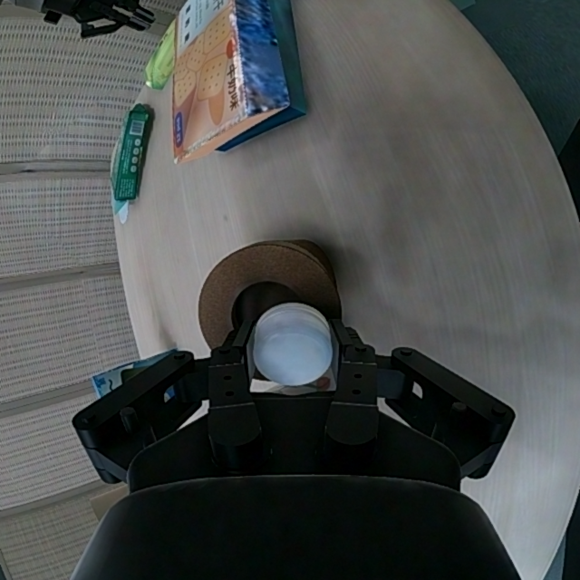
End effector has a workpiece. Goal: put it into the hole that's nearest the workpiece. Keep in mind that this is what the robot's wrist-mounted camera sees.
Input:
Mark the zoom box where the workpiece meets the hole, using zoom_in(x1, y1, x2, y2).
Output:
zoom_in(200, 250, 390, 440)
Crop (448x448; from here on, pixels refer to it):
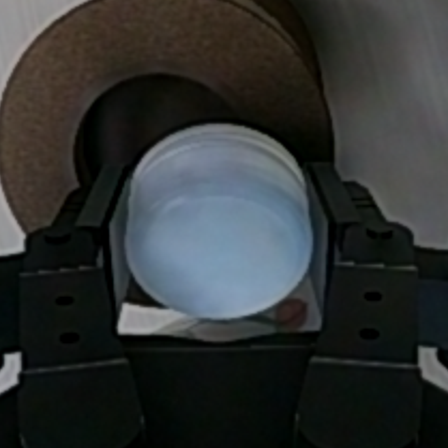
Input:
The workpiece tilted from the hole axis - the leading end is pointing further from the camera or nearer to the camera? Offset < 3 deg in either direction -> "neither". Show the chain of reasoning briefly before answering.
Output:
If it were straight, the workpiece would be seen about 22° from end-on
It's seen about 35° from end-on
Its tail end leans 35 - 22 = 13° further from the camera, so its leading end points nearer to the camera
Answer: nearer
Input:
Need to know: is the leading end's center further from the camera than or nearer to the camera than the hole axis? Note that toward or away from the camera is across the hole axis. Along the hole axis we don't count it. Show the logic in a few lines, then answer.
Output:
Leading end at (217, 200), hole at (160, 160)
Gap along the axis ≈ 8.9 mm
Pushed straight in, it lands at (218, 186)
Its miss has a component of 17.1 px further from the camera
Scale that way ≈ 3.84 px/mm
Offset = 17.1 / 3.84 = 4.5 mm
Answer: further
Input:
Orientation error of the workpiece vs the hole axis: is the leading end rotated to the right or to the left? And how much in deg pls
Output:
left, 3 deg
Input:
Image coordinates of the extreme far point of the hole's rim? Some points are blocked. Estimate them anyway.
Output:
(150, 240)
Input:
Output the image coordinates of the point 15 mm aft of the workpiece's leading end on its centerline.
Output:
(218, 240)
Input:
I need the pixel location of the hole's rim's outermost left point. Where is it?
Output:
(73, 146)
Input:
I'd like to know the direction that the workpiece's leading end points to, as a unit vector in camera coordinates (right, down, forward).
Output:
[-0.01, -0.44, 0.90]
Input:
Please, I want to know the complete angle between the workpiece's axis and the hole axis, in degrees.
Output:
13 deg
